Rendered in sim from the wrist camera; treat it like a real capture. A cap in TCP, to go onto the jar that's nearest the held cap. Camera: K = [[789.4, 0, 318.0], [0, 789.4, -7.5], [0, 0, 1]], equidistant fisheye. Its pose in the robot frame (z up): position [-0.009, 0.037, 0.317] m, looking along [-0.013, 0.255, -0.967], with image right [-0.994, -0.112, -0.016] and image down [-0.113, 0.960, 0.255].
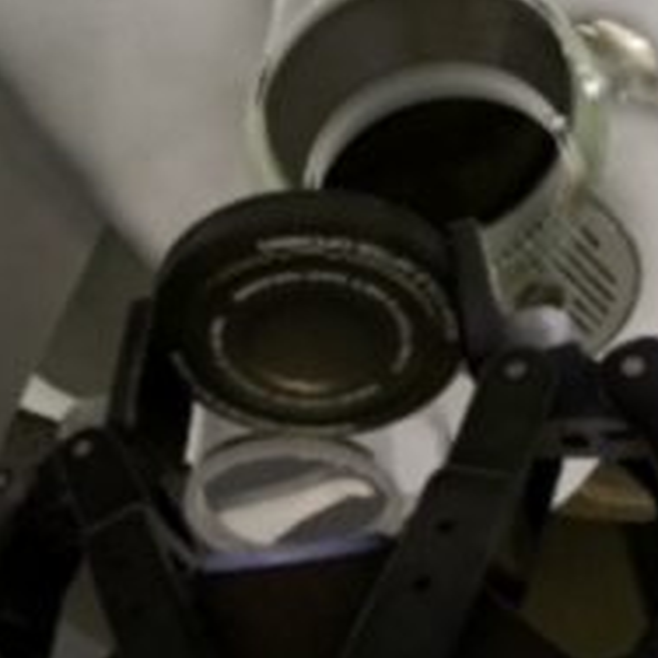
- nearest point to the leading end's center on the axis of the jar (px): [451, 231]
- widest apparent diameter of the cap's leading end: 316 px
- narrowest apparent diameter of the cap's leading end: 223 px
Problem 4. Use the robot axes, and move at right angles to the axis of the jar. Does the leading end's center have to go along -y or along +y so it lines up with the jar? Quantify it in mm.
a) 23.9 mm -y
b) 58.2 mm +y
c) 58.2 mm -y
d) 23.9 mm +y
a
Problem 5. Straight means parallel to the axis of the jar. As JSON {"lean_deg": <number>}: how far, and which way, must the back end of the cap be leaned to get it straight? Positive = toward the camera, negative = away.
{"lean_deg": 6}
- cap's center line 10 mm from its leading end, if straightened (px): [311, 343]
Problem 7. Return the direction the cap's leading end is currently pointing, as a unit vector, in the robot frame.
[0.02, -0.11, -0.99]
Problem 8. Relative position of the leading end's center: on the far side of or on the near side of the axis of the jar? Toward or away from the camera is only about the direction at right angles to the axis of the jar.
far side
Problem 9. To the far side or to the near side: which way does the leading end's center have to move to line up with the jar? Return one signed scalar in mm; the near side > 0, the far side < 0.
17.7
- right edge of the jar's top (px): [590, 201]
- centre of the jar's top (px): [448, 220]
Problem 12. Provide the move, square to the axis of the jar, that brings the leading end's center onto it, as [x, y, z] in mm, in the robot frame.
[-25.6, -23.9, 0.0]
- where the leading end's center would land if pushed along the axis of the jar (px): [312, 301]
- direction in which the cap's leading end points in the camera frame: [0.01, -0.36, 0.93]
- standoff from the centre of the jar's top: 4.4 mm
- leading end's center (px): [312, 314]
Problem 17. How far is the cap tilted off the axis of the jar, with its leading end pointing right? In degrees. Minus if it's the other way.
0
